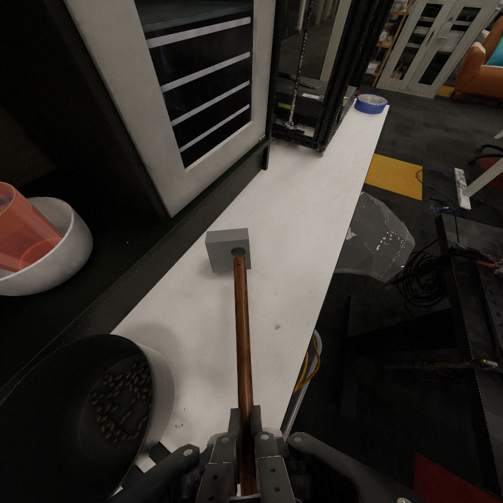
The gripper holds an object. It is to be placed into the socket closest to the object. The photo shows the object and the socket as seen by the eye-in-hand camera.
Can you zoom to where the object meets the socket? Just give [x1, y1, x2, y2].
[180, 220, 280, 320]
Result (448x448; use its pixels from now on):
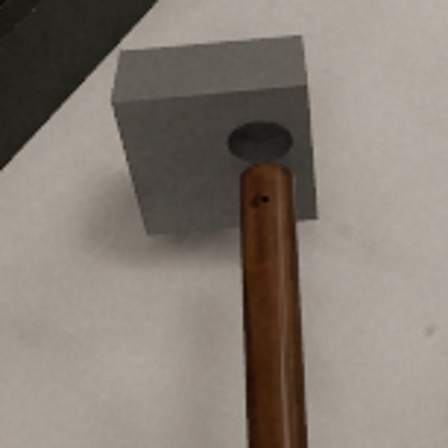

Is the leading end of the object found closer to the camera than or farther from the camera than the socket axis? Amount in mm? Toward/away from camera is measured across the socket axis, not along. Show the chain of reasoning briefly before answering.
Leading end at (266, 172), socket at (259, 142)
Gap along the axis ≈ 22.4 mm
Pushed straight in, it lands at (264, 126)
Its miss has a component of 16.1 px closer to the camera
Scale that way ≈ 2.37 px/mm
Offset = 16.1 / 2.37 = 6.8 mm
Answer: Closer, 6.8 mm

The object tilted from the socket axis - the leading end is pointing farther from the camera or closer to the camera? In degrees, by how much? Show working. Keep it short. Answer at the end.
If it were straight, the object would be seen about 42° from end-on
It's seen about 49° from end-on
Its rear end leans 49 - 42 = 7° farther from the camera, so its leading end points closer to the camera
Answer: Closer, 7°
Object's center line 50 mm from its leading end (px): (272, 317)
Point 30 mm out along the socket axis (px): (262, 206)
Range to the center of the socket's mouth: 27.4 cm
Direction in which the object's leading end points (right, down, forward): [-0.07, -0.73, 0.68]
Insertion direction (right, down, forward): [-0.08, -0.64, 0.76]
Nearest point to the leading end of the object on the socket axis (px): (261, 189)
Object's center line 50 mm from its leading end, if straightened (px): (272, 302)
